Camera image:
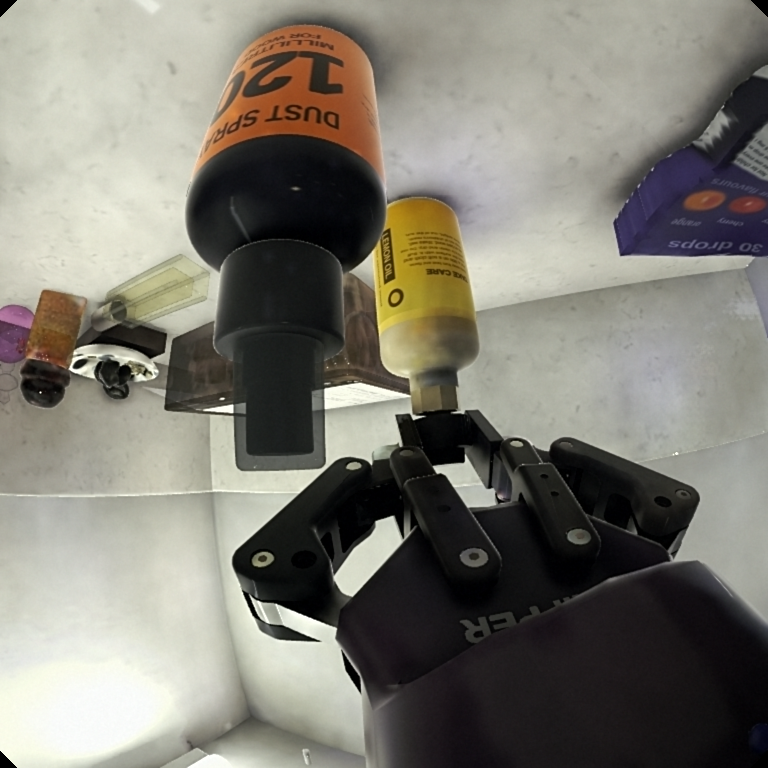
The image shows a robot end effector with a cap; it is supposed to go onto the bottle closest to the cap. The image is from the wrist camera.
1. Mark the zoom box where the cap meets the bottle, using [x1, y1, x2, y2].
[400, 370, 500, 470]
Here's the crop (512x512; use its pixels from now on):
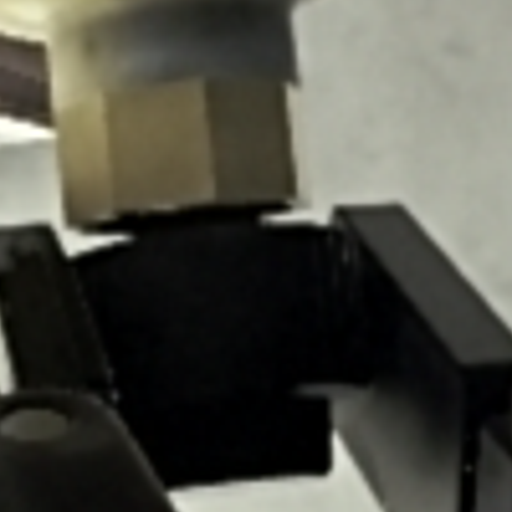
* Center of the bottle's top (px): x=189, y=218
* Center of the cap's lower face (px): x=200, y=256
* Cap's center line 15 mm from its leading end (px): x=219, y=426
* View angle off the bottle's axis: 83°
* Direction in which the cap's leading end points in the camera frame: [-0.08, -0.95, 0.29]
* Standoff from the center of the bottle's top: 3.3 mm
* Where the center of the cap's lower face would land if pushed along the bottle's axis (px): x=197, y=218

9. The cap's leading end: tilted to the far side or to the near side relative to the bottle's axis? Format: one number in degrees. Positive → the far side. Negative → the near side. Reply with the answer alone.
5

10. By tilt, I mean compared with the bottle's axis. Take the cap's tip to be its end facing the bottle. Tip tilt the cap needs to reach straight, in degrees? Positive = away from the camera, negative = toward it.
-5°

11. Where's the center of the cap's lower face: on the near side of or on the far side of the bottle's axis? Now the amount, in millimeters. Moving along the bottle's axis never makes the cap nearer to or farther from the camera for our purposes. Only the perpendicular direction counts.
Can't tell exactly from this view: probably between 9.0 mm to the near side and 7.0 mm to the far side. A closer look or another angle would help.
